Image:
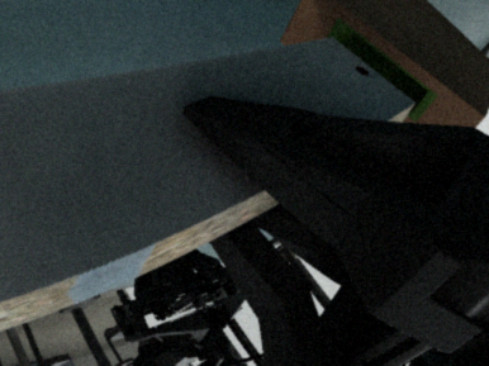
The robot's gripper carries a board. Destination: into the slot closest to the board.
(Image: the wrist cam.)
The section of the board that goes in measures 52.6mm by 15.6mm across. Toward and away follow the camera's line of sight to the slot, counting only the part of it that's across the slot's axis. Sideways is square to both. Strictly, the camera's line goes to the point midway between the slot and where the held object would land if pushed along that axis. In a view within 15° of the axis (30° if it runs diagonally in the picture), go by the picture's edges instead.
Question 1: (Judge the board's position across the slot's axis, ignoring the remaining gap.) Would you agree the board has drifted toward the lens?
No
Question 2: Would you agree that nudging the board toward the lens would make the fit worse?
No
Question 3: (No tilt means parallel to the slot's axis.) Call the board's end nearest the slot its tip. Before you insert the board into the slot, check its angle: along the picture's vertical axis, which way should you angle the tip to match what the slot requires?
Up
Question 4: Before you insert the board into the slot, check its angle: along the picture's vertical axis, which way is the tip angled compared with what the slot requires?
Down
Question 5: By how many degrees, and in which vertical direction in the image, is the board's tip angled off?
9° down
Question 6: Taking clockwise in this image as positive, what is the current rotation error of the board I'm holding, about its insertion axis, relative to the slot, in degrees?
-4°
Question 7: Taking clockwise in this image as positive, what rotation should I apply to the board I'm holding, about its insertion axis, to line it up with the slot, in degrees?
+4°
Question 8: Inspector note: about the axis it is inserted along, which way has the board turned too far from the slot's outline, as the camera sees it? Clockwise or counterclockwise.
counterclockwise
